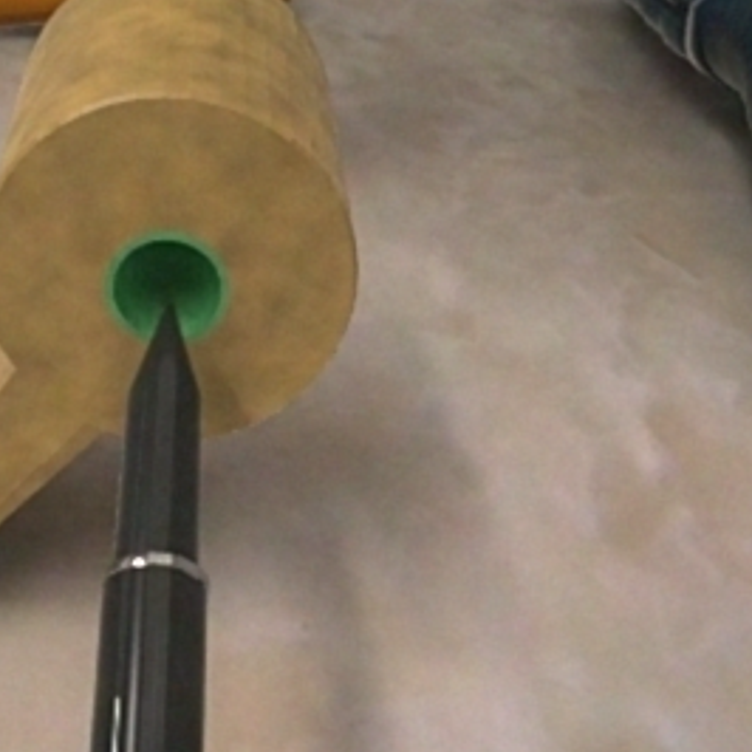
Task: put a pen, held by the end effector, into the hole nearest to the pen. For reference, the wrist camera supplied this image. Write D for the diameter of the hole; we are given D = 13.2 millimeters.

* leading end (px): (169, 299)
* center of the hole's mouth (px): (167, 290)
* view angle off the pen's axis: 42°
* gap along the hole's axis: 4.6 mm
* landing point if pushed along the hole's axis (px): (170, 279)
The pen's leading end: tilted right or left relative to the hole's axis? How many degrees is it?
0°
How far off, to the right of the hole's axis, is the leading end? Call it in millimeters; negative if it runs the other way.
0.4
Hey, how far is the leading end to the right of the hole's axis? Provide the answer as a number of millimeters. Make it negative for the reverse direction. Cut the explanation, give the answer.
0.4
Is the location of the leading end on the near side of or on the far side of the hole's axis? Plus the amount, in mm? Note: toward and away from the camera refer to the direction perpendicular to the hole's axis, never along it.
1.5 mm to the near side
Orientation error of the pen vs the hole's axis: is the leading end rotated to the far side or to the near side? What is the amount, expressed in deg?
12° to the near side
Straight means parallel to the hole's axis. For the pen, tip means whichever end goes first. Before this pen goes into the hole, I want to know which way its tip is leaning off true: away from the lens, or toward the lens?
Toward the lens
